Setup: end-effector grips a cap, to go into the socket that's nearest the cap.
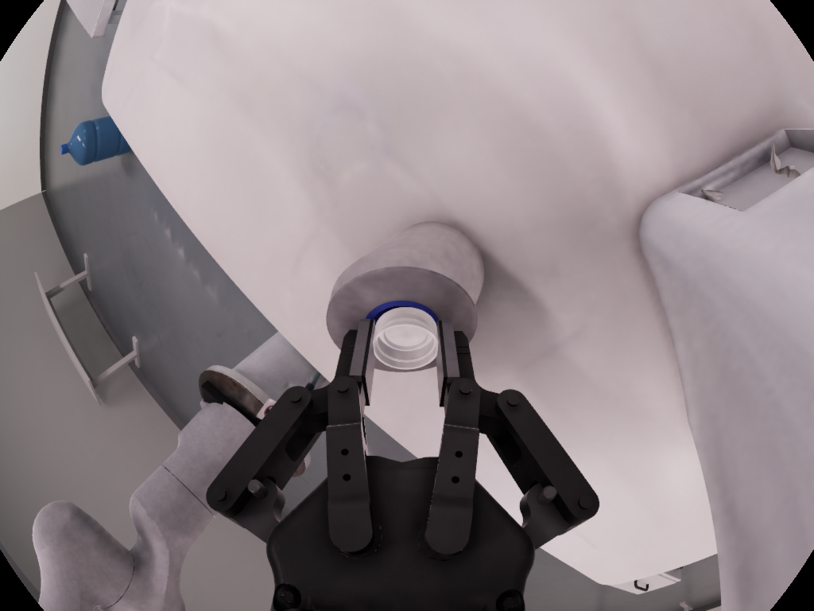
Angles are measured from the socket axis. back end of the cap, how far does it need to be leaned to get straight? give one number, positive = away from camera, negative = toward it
+3°
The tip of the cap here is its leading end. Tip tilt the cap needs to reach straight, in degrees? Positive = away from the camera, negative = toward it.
-3°
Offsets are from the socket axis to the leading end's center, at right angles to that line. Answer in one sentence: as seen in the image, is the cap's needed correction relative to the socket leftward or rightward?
Its needed correction is leftward.
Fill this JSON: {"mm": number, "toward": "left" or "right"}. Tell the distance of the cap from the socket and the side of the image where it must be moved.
{"mm": 2, "toward": "left"}
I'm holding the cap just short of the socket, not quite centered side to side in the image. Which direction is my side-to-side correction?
Leftward.
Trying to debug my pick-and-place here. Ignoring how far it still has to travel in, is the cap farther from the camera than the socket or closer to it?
Closer
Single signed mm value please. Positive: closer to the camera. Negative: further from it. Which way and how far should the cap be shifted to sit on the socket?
-2
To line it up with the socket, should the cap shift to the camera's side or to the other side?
the other side
